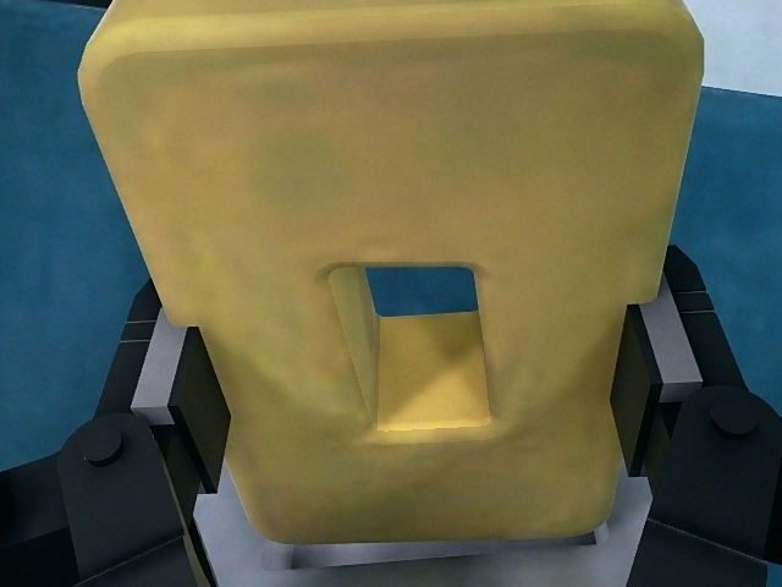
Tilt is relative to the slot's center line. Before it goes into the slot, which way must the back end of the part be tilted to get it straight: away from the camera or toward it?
The back end must be tilted 11° away from the camera.
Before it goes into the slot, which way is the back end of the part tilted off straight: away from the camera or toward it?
The back end is tilted 11° toward the camera.
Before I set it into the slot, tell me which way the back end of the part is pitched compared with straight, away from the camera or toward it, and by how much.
Toward the camera by 11°
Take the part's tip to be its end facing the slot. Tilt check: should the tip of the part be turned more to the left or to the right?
right
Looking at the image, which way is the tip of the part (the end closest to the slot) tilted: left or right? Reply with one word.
left
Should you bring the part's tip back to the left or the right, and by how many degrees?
The right, 5°
